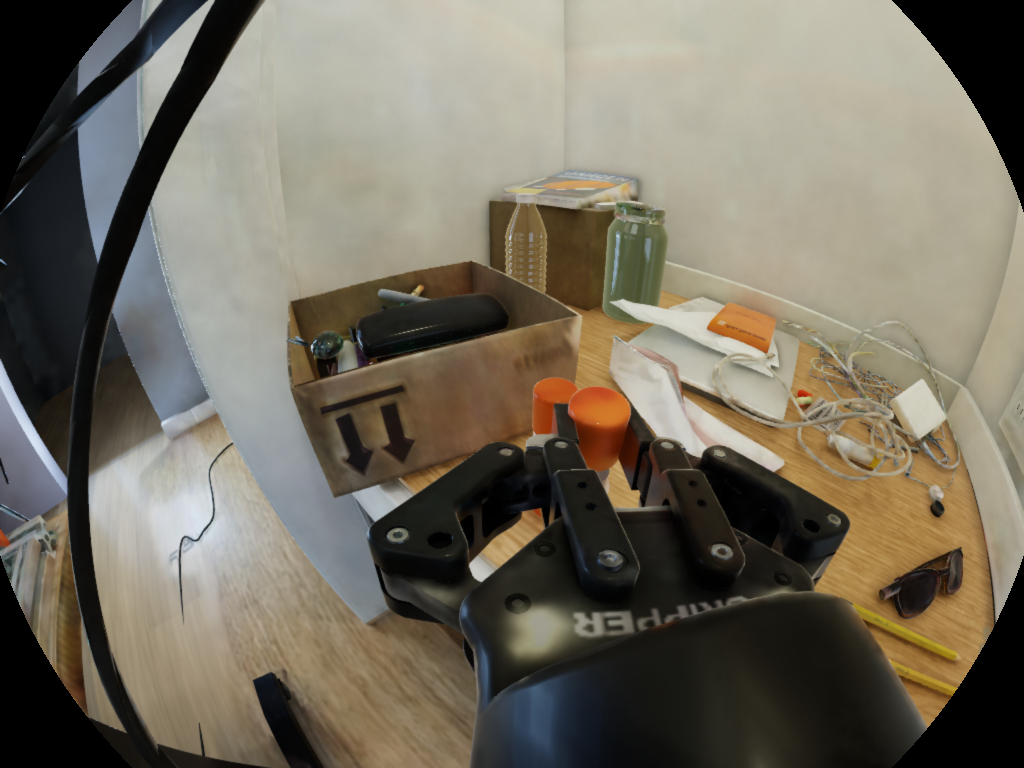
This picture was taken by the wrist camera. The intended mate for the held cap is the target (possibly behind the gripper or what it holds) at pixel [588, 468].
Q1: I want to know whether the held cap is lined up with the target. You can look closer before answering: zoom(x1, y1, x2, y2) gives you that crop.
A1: zoom(520, 400, 660, 540)
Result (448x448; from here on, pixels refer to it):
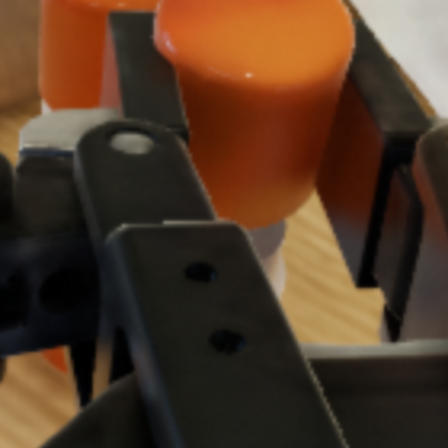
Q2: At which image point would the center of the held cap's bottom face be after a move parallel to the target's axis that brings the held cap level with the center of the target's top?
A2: [213, 239]
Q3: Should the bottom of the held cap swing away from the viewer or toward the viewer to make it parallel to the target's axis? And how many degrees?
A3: Toward, 4°
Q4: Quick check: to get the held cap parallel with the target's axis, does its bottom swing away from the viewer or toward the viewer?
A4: Toward
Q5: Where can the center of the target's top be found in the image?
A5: [219, 218]
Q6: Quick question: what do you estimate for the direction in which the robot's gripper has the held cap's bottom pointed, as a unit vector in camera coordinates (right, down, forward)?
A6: [0.00, 0.79, 0.62]
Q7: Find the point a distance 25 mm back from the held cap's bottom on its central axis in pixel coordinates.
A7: [256, 30]
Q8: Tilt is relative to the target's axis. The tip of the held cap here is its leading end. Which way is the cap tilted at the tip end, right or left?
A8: Left
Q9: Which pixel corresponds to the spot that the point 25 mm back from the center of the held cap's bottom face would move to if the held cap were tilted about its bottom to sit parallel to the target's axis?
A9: [251, 20]
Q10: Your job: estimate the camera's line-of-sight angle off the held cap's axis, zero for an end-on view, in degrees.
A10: 43°
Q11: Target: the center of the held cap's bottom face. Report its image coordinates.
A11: [228, 159]
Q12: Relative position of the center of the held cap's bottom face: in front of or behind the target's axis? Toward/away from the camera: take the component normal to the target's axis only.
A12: In front
